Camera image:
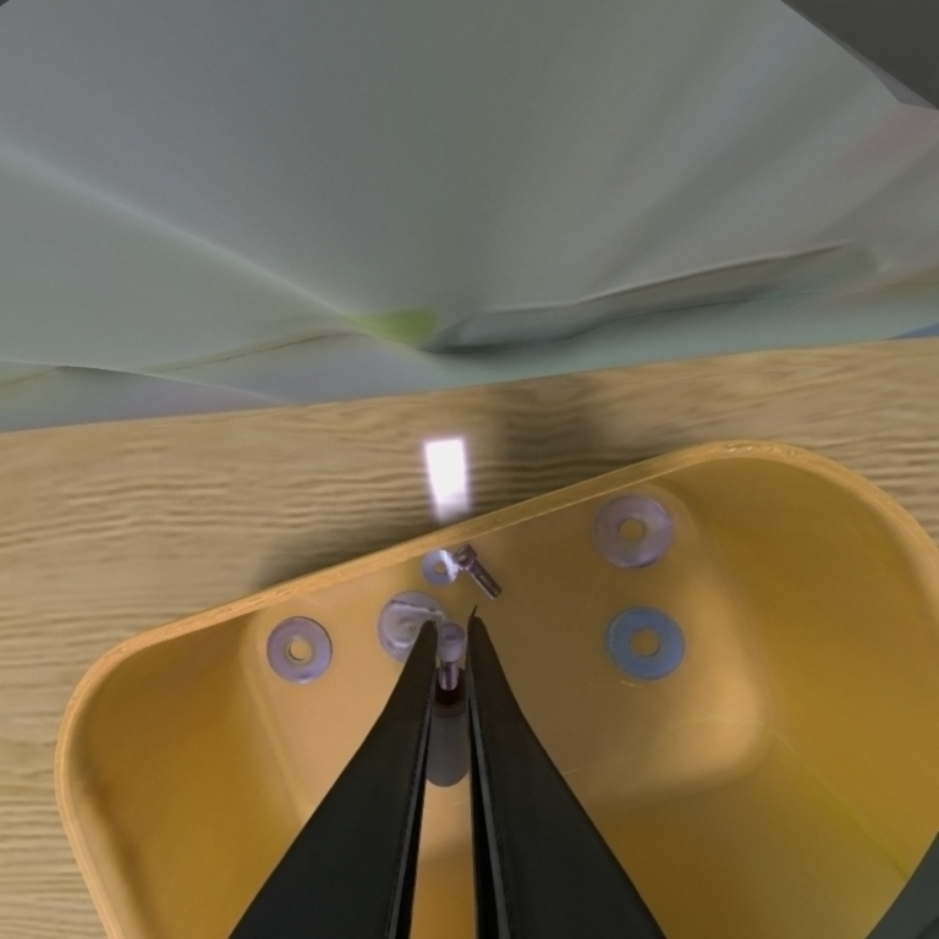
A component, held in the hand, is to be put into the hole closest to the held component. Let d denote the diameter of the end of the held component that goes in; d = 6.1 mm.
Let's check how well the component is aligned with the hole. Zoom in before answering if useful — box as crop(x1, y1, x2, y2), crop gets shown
crop(380, 600, 510, 730)
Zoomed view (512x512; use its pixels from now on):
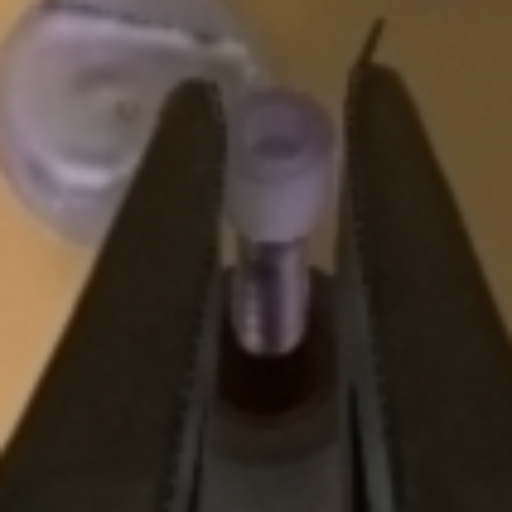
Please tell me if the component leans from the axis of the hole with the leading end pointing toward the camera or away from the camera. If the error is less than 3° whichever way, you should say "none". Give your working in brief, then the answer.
If it were straight, the component would be seen about 41° from end-on
It's seen about 33° from end-on
Its rear end leans 41 - 33 = 8° toward the camera, so its leading end points away from the camera
Answer: Away
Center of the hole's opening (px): [267, 353]
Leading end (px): [269, 322]
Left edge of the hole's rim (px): [203, 353]
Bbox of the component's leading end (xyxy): [233, 286, 305, 359]
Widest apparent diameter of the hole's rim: 126 px
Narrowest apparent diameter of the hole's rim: 118 px
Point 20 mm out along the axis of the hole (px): [274, 161]
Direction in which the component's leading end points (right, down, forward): [-0.05, 0.93, 0.36]
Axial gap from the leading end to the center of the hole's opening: 3.4 mm
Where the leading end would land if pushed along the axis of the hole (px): [268, 353]
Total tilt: 8°
